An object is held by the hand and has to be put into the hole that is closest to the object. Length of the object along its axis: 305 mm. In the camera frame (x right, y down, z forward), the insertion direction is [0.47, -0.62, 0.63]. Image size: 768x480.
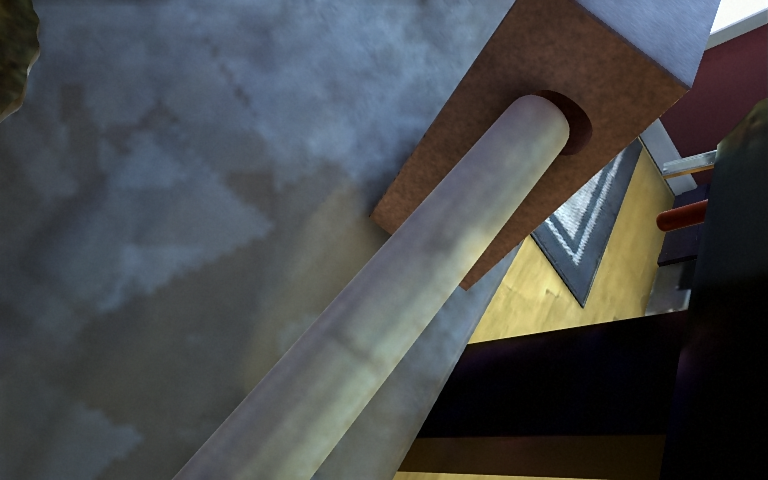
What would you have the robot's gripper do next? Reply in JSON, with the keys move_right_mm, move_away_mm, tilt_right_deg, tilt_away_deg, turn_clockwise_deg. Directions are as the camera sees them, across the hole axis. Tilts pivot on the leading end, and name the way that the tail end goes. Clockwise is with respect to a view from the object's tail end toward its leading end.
{"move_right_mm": 2.0, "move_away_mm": 1.9, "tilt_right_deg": 6, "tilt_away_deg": -8, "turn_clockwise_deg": 0}
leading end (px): (546, 113)
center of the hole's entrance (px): (554, 123)
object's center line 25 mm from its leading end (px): (471, 205)
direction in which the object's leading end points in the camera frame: [0.58, -0.64, 0.51]
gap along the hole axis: 1 mm
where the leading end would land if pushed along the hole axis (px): (549, 109)
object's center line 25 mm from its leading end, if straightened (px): (493, 200)
